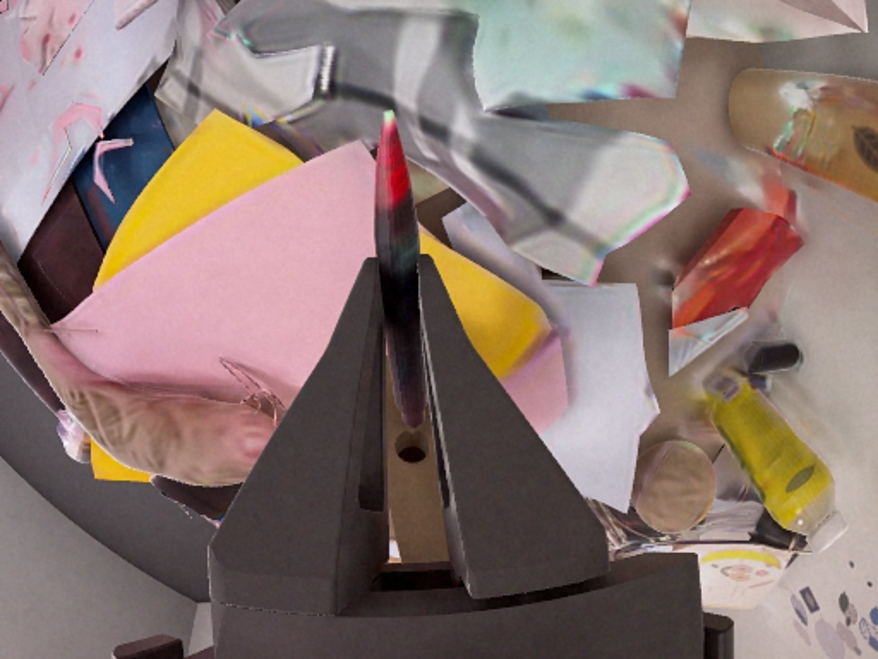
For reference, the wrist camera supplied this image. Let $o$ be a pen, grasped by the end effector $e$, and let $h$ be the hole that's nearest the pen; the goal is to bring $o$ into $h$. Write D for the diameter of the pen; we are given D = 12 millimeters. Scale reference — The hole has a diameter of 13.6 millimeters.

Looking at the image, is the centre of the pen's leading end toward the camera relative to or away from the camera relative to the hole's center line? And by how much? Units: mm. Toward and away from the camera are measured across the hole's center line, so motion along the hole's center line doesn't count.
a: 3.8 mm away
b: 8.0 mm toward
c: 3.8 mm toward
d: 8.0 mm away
d
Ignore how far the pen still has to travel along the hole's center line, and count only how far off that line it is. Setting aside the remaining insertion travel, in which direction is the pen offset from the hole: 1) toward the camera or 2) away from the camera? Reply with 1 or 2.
2
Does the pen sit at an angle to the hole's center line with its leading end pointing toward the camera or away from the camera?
toward
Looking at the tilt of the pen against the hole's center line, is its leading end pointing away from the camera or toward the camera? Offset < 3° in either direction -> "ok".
toward
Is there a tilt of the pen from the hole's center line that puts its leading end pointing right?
yes
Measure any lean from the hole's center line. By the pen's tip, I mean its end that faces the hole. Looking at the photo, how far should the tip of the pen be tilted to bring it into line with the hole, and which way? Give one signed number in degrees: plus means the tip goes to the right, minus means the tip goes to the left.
-4°
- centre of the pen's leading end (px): (414, 426)
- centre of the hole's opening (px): (412, 446)
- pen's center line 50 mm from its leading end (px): (405, 339)
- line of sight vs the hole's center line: 15°
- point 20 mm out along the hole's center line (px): (412, 430)
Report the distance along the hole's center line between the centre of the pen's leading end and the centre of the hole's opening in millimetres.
Unclear from this far: about 0 to 12 mm. A closer look would settle it.
